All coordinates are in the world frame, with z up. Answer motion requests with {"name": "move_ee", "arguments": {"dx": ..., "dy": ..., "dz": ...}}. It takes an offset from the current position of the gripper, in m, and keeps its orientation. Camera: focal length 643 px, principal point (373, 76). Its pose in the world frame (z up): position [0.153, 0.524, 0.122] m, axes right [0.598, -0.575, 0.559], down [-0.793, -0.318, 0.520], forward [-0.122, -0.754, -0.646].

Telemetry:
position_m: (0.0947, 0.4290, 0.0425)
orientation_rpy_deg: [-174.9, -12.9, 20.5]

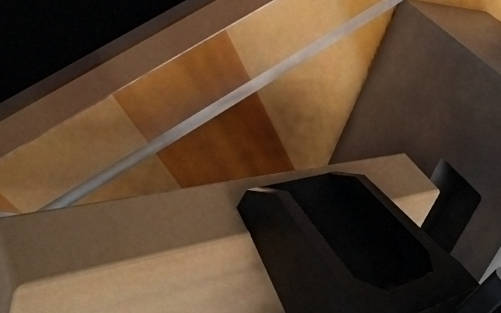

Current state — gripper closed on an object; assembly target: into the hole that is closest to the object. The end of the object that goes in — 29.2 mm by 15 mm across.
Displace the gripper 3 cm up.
{"name": "move_ee", "arguments": {"dx": 0.0000, "dy": 0.0000, "dz": 0.0300}}

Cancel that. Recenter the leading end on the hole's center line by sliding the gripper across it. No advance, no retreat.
{"name": "move_ee", "arguments": {"dx": -0.0003, "dy": -0.0001, "dz": 0.0040}}

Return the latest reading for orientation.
[-174.9, -12.9, 20.5]
